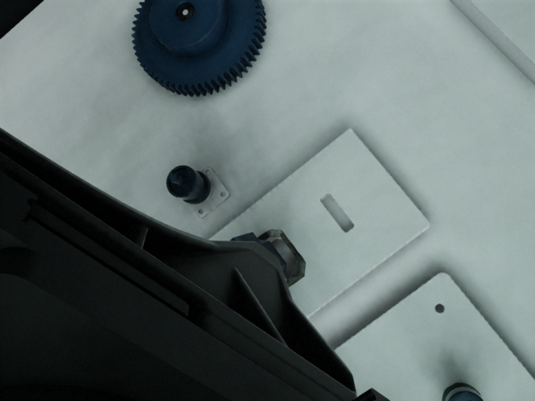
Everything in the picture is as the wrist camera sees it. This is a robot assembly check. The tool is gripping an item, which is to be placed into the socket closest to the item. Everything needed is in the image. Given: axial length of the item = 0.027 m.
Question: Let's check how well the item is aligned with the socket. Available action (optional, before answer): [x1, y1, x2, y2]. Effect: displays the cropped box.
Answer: [230, 220, 330, 320]
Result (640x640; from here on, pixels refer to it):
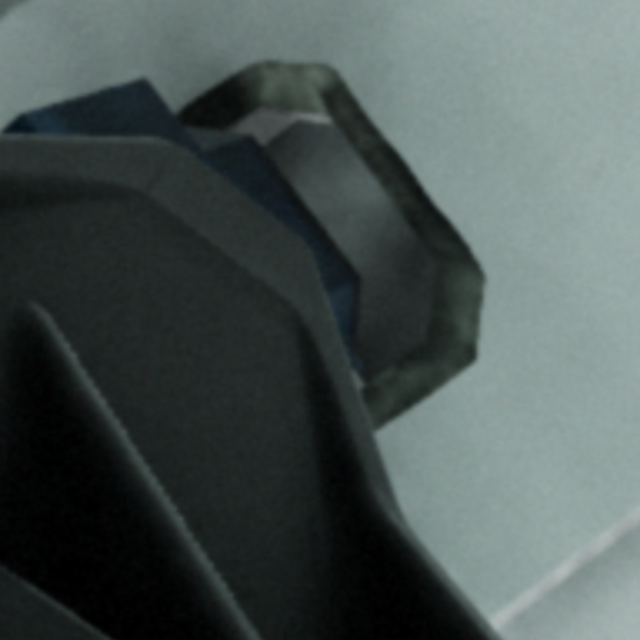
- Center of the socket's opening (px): (320, 236)
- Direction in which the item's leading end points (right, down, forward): [0.40, -0.07, 0.91]

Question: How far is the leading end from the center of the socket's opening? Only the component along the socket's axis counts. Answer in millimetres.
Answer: Unclear when looking along the axis: about 0 to 15 mm. A side view would settle it.
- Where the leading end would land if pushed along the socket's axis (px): (273, 252)
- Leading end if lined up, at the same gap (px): (303, 231)

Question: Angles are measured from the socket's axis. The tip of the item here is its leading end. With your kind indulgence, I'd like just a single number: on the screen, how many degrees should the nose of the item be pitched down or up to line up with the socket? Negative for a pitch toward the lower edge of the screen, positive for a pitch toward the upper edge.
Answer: -13°

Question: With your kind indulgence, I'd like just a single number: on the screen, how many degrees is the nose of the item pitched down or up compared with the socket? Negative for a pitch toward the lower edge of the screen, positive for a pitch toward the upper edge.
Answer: +13°

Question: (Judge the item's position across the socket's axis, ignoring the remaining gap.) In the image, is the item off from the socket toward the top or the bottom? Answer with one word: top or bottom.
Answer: bottom

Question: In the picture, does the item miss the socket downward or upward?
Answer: It misses downward in the picture.
